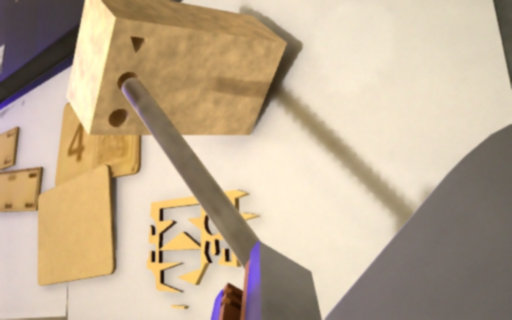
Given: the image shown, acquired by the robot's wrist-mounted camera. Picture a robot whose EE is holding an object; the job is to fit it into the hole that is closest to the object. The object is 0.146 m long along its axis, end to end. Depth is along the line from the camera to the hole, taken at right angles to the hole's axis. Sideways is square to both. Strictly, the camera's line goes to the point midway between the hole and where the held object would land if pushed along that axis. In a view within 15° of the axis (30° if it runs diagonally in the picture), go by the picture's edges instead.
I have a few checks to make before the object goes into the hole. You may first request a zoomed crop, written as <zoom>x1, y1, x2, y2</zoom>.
<zoom>70, 20, 180, 130</zoom>
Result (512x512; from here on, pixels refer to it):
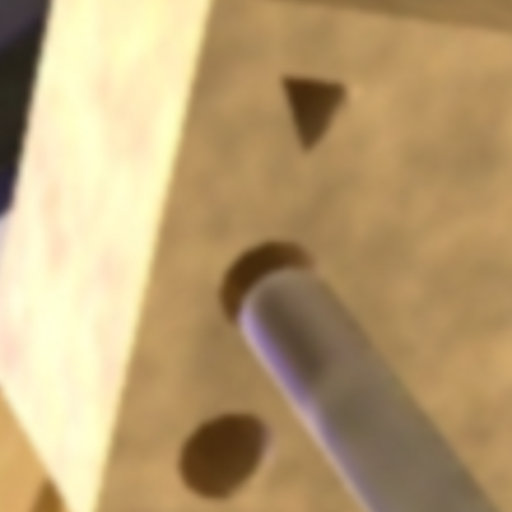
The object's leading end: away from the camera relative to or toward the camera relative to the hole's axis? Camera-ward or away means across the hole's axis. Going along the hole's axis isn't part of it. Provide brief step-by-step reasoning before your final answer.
Leading end at [287, 310], hole at [271, 288]
Gap along the axis ≈ 11.9 mm
Pushed straight in, it lands at [235, 241]
Its miss has a component of 59.2 px toward the camera
Scale that way ≈ 9.99 px/mm
Offset = 59.2 / 9.99 = 5.9 mm
So: Toward
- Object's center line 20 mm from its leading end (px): [383, 444]
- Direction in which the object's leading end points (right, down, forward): [-0.51, -0.60, 0.62]
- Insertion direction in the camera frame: [-0.52, -0.58, 0.63]
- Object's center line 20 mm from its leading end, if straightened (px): [384, 440]
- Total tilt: 1°
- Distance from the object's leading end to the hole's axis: 5.9 mm
